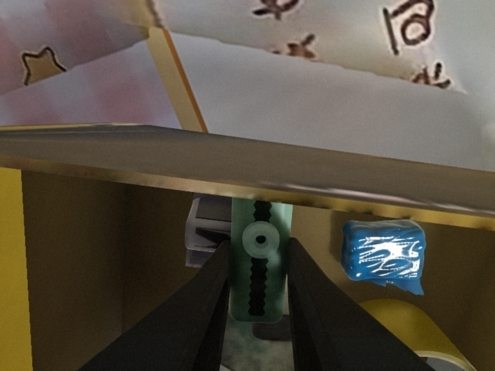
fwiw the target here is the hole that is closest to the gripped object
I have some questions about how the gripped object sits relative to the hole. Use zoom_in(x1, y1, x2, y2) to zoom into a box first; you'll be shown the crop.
zoom_in(170, 100, 420, 350)
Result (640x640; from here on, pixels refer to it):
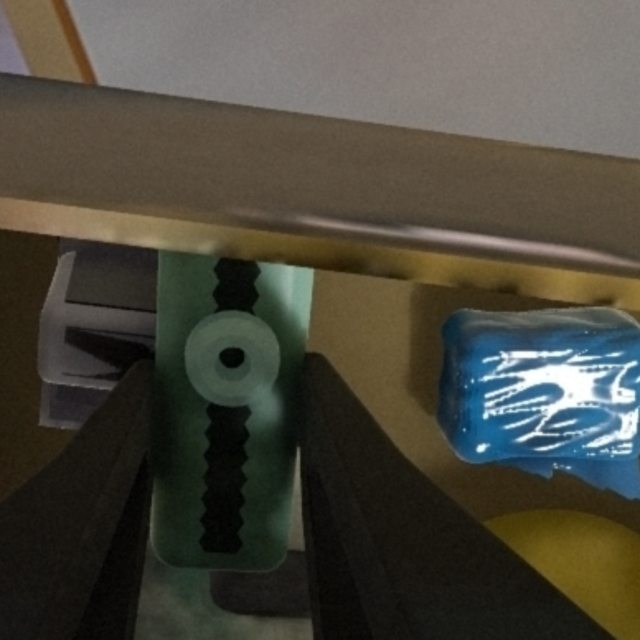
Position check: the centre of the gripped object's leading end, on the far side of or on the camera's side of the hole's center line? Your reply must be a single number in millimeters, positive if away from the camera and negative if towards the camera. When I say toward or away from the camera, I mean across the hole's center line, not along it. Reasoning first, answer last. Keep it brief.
Leading end at (217, 553), hole at (282, 581)
Gap along the axis ≈ 0.6 mm
Pushed straight in, it lands at (217, 556)
Its miss has a component of 17.2 px away from the camera
Scale that way ≈ 4.18 px/mm
Offset = 17.2 / 4.18 = 4.1 mm
=> 4.1
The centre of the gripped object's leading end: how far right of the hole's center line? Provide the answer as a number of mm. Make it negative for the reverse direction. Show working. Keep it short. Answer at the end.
Leading end at (217, 553), hole at (282, 581)
Gap along the axis ≈ 0.6 mm
Pushed straight in, it lands at (217, 556)
Its miss has a component of 66.5 px left
Scale that way ≈ 5.77 px/mm
Offset = 66.5 / 5.77 = 11.5 mm
=> -11.5
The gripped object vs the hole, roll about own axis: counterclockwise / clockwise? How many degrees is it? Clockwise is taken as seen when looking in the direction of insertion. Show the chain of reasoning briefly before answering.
Across its leading end, its midline runs from (159, 550) to (276, 556)
Matched to the hole, that would run from (159, 550) to (276, 556)
So it's rolled about 0°
=> 0°
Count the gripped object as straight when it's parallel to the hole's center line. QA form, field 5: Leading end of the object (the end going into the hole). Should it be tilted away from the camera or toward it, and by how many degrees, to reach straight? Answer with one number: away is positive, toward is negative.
4°
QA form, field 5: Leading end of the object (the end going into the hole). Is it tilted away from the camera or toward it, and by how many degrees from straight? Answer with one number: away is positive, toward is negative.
-4°
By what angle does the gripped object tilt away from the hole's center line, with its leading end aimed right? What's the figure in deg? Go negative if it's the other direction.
0
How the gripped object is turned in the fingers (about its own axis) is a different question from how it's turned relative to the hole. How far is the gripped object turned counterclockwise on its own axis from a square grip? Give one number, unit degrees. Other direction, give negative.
2
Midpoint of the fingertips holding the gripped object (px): (228, 383)
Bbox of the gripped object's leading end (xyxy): [157, 530, 277, 579]
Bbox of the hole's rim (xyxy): [210, 547, 359, 618]
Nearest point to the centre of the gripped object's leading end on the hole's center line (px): (282, 578)
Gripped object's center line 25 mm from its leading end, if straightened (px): (224, 427)
